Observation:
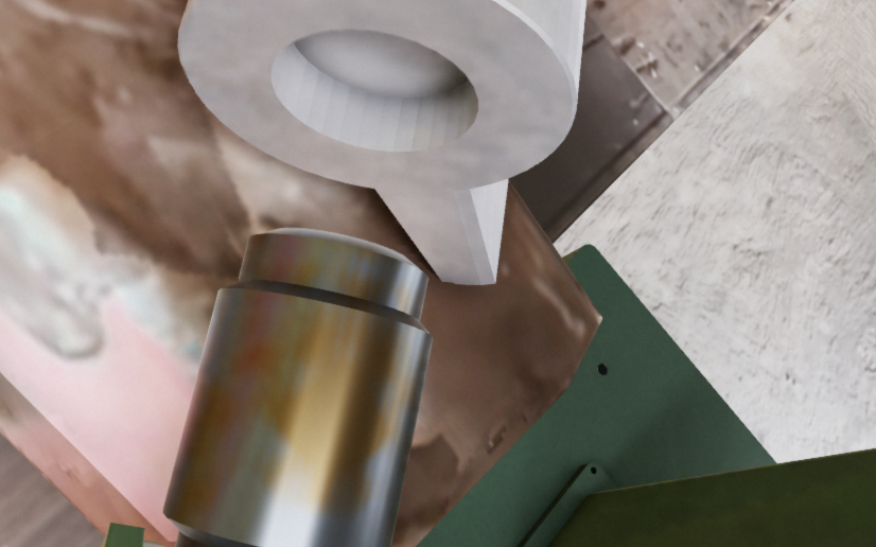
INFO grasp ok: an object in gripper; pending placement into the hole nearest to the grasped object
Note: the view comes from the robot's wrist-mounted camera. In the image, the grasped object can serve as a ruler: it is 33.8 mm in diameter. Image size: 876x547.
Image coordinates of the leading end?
(341, 247)
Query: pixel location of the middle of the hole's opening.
(373, 96)
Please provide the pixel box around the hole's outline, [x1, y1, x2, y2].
[271, 29, 478, 151]
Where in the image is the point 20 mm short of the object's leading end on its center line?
(312, 372)
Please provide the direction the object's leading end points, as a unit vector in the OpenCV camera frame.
[0.21, -0.95, 0.21]
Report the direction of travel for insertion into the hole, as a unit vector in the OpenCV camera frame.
[0.17, -0.88, 0.44]
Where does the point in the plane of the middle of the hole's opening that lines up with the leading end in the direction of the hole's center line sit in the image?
(369, 111)
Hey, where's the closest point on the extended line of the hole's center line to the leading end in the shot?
(345, 235)
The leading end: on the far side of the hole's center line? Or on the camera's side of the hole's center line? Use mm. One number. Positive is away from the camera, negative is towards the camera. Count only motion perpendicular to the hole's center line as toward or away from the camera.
4.8
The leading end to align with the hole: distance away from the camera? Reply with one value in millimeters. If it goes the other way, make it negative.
-4.8
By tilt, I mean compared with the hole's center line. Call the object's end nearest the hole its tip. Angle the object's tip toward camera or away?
away
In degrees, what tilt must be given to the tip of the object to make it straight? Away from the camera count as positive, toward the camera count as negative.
+13°
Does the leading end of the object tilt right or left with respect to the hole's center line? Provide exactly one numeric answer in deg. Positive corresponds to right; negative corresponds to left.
1
